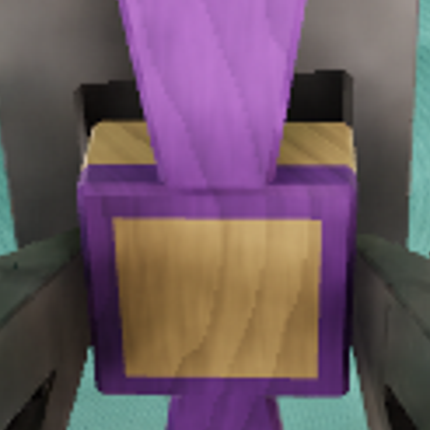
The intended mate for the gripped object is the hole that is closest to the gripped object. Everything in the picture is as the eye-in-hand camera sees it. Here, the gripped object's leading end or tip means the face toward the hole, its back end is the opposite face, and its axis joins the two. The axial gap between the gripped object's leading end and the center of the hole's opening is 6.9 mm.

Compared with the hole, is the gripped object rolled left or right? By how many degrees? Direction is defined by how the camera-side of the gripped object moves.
Right, 1.0°
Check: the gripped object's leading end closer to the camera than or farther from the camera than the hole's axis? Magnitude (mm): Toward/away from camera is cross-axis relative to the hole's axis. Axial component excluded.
0 mm
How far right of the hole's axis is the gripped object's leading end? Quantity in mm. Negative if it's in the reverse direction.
0
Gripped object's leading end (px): (224, 224)
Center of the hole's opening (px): (218, 194)
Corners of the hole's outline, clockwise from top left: (72, 84), (353, 69), (349, 294), (97, 307)
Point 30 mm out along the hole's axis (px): (229, 339)
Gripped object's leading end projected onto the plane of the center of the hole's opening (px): (222, 195)
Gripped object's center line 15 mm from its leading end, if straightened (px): (229, 295)
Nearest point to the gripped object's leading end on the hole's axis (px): (221, 224)
